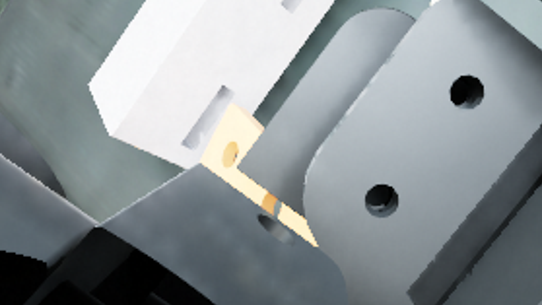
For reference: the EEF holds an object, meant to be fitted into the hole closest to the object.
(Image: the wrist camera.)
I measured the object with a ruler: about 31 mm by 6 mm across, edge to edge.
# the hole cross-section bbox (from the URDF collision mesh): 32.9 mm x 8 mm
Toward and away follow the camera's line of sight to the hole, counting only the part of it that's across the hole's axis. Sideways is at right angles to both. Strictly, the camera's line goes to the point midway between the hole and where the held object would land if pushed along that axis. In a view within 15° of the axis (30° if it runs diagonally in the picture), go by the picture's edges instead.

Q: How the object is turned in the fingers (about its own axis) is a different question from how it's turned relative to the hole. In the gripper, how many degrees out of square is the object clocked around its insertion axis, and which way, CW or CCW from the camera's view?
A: 9° CCW

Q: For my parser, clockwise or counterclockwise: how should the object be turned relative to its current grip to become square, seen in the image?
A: clockwise

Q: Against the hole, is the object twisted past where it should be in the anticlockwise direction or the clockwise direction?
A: anticlockwise

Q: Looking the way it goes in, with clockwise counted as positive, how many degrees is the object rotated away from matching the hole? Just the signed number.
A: -8

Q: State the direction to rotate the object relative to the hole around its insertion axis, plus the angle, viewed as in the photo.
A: clockwise, 8°
